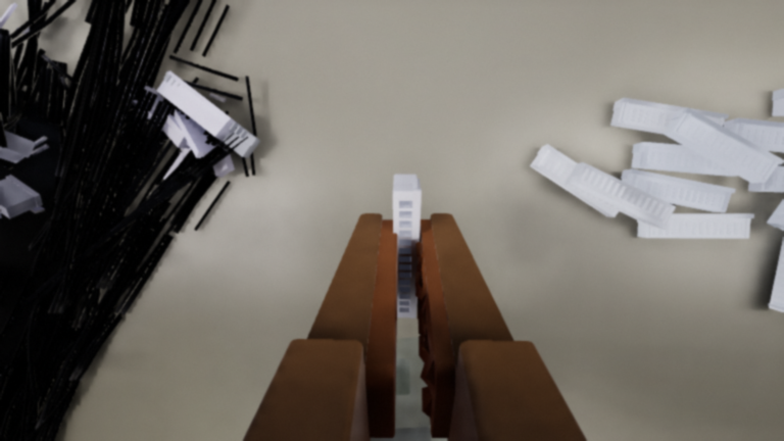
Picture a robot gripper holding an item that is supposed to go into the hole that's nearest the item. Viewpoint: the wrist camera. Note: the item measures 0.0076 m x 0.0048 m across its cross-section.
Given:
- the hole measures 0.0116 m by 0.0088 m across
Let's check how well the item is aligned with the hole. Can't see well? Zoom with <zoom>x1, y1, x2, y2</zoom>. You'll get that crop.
<zoom>220, 130, 510, 420</zoom>
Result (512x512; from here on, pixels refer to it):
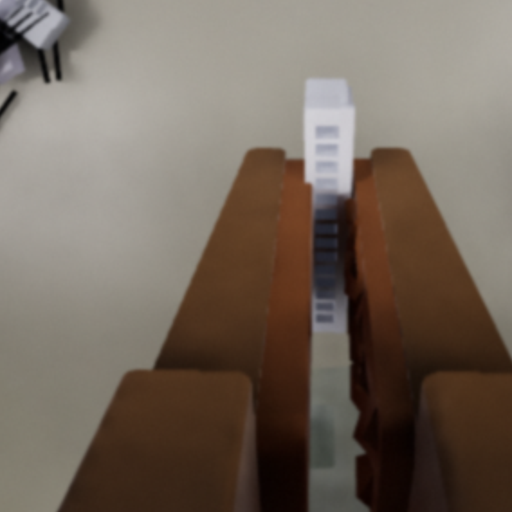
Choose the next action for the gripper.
Tilt the item's rear end 4.8° left and 17.5° farther from the camera, pivoting on its leading end. Shift the item 5.4 mm left. Then slide it straight in.
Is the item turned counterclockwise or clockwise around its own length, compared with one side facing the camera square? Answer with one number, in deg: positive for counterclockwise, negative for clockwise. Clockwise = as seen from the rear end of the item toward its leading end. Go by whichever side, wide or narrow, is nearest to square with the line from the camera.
0.5
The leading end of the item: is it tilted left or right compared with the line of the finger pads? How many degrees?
0.0°
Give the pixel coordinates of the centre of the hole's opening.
(301, 435)
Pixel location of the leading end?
(326, 309)
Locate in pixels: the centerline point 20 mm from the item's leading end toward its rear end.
(328, 182)
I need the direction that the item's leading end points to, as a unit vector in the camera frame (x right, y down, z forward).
[0.01, 0.83, 0.55]
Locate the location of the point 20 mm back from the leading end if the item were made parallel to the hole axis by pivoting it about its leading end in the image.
(307, 161)
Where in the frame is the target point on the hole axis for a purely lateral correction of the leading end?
(284, 321)
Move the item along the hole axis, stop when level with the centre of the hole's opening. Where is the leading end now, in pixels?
(340, 421)
